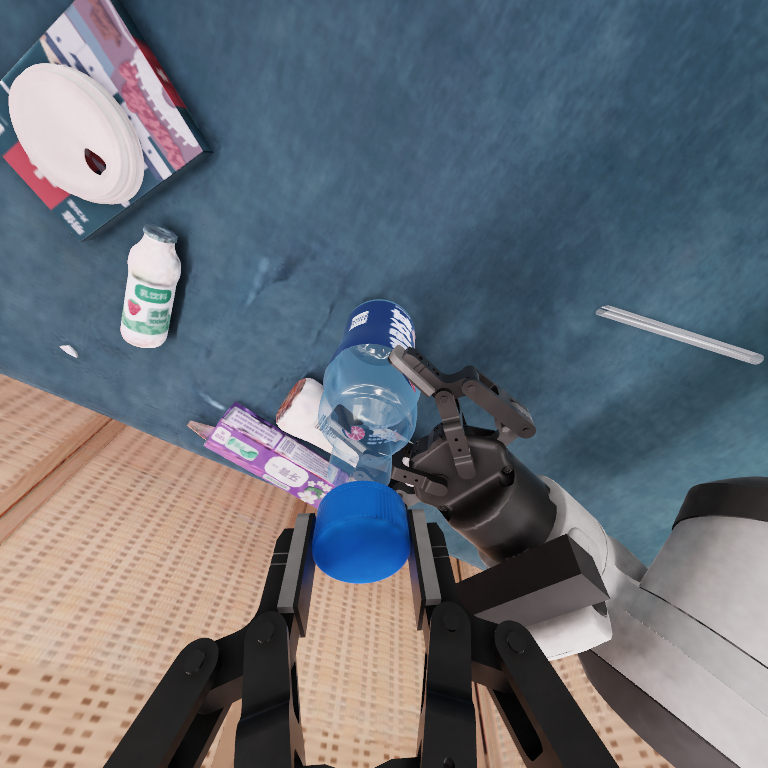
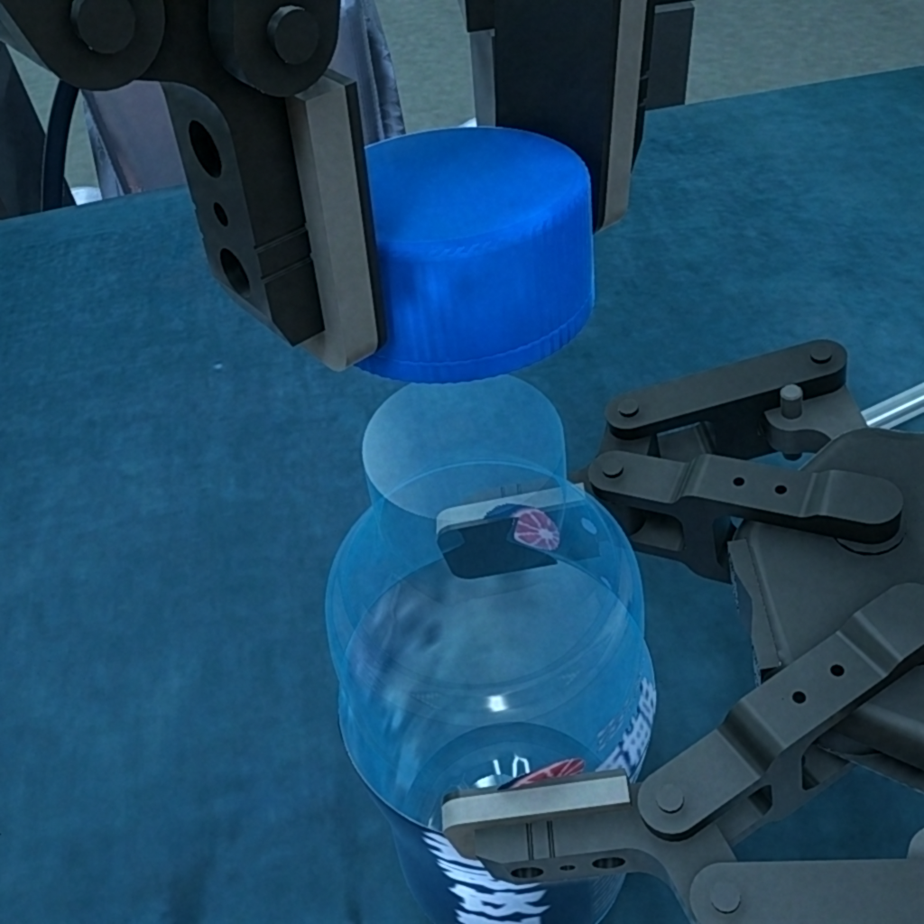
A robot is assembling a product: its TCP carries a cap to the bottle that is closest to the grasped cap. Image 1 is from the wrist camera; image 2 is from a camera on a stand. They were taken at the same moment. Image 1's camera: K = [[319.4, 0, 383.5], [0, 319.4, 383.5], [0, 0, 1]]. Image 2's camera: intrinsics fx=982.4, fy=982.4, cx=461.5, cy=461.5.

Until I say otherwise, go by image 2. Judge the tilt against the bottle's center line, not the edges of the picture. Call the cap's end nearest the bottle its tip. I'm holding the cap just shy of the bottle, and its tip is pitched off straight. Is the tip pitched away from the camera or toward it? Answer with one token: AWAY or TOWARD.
TOWARD
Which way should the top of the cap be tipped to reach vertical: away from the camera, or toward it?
toward
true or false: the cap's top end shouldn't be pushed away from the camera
true
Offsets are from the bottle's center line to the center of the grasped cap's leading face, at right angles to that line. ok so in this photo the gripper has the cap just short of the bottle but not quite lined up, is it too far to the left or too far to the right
too far to the right
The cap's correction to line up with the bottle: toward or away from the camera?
Toward
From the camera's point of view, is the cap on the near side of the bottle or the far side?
The far side.
